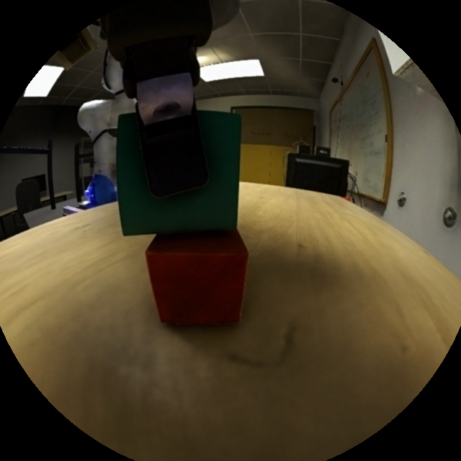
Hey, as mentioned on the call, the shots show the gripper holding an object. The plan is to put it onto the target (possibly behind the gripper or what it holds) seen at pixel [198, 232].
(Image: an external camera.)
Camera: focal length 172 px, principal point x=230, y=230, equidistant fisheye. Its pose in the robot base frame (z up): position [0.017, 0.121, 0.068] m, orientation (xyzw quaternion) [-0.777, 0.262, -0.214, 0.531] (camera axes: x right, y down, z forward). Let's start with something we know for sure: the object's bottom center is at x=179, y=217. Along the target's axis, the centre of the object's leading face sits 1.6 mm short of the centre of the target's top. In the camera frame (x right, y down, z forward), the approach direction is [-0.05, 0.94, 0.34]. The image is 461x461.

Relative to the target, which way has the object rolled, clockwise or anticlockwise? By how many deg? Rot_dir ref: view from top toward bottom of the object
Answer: Anticlockwise, 9°

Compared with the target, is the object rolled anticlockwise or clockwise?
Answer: Anticlockwise

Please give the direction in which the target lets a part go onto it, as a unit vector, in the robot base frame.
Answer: [0.00, 0.00, -1.00]

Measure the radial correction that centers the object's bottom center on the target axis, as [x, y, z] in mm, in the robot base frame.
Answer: [-0.1, -21.1, 0.0]

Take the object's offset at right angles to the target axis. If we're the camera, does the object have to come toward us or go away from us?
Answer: toward us

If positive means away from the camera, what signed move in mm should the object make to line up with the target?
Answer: -19.1 mm

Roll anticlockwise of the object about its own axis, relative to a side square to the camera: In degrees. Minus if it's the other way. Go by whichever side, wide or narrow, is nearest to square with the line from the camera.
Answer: -1

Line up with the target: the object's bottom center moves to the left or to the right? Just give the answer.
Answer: Right

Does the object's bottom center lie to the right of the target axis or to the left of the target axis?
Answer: Left

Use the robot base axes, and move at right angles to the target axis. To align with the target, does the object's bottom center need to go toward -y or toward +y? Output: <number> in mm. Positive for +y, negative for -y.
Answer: -21.1

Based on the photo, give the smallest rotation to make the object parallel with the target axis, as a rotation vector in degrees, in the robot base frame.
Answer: [1, 1, 0]

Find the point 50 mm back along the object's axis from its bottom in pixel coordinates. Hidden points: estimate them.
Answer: x=179, y=125

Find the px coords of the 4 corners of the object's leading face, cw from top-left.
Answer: x=144, y=210, x=215, y=206, x=238, y=229, x=122, y=237

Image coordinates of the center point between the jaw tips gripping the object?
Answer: x=180, y=189

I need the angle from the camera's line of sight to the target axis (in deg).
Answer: 69°

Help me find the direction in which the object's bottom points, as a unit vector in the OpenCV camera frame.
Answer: [-0.03, 0.94, 0.33]

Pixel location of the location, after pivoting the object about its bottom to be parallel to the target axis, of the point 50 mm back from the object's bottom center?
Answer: x=181, y=125

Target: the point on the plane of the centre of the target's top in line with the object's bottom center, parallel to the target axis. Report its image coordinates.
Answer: x=179, y=220

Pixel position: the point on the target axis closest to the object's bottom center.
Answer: x=198, y=228
